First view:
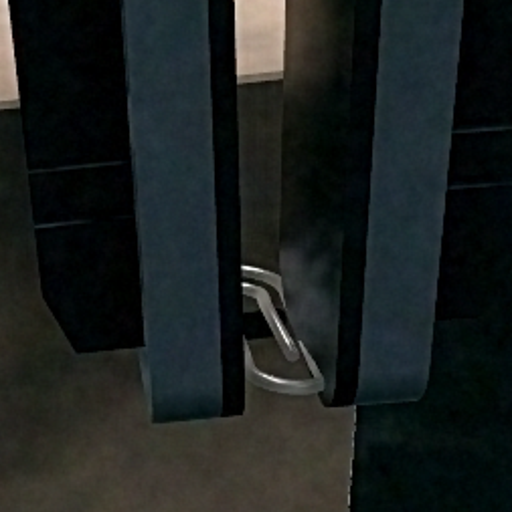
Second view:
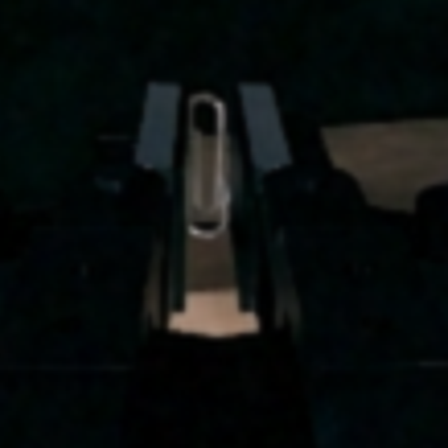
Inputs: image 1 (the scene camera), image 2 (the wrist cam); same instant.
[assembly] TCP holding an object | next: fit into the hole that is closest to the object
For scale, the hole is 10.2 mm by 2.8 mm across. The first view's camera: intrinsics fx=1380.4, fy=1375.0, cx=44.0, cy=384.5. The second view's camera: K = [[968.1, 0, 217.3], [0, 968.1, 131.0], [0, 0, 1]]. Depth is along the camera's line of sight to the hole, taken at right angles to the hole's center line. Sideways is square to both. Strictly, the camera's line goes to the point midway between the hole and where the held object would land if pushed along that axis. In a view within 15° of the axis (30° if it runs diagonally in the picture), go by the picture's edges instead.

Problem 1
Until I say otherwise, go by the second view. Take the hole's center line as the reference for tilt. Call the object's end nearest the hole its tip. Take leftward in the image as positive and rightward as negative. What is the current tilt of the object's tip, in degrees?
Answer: 6°

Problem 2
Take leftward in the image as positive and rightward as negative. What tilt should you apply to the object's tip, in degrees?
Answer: -6°

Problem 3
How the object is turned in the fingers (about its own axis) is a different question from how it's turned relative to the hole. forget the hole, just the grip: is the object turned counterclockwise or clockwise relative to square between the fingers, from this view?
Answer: clockwise

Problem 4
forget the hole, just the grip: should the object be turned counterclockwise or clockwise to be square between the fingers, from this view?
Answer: counterclockwise

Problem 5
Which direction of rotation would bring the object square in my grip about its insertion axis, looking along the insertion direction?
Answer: Counterclockwise

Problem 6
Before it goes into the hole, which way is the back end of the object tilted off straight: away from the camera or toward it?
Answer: The back end is tilted 12° toward the camera.

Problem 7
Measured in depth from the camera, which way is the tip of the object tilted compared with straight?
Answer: Away from the camera

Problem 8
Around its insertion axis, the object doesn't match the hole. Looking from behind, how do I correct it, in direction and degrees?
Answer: Counter-clockwise by 10°

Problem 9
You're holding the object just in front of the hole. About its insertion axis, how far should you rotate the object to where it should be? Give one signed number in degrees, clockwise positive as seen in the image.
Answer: -10°

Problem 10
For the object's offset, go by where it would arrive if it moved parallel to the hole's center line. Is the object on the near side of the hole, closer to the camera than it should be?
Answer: Yes

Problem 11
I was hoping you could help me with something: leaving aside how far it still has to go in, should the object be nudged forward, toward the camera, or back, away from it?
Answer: back

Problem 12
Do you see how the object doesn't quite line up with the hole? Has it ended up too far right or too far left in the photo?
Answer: It's ended up too far left.
